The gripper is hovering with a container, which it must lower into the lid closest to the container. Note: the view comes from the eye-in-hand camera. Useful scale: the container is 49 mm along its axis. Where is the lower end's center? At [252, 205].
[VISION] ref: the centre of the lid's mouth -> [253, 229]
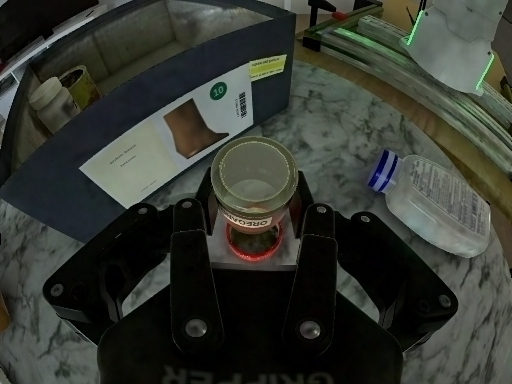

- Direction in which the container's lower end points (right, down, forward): [-0.04, 0.42, 0.91]
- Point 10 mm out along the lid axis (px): [253, 225]
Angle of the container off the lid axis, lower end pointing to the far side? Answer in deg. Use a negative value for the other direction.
3
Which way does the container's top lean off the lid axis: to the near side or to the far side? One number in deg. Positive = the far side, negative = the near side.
-3
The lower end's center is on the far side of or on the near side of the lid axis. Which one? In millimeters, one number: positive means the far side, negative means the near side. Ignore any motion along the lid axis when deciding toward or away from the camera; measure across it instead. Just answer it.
7.7
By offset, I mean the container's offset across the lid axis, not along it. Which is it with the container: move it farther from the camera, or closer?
Move it closer to the camera, 7.7 mm.
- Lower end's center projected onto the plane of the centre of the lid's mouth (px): [254, 220]
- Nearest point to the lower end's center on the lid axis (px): [252, 216]
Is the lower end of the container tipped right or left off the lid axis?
Left
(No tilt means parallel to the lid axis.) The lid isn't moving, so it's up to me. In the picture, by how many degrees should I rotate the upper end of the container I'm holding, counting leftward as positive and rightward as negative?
4°
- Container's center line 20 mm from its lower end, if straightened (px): [250, 191]
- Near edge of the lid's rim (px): [257, 255]
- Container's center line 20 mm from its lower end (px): [253, 193]
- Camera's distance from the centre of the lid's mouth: 18.1 cm
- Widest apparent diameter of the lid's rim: 52 px
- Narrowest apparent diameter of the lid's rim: 48 px
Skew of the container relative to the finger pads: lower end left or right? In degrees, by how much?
0 deg
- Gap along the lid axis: 28.0 mm
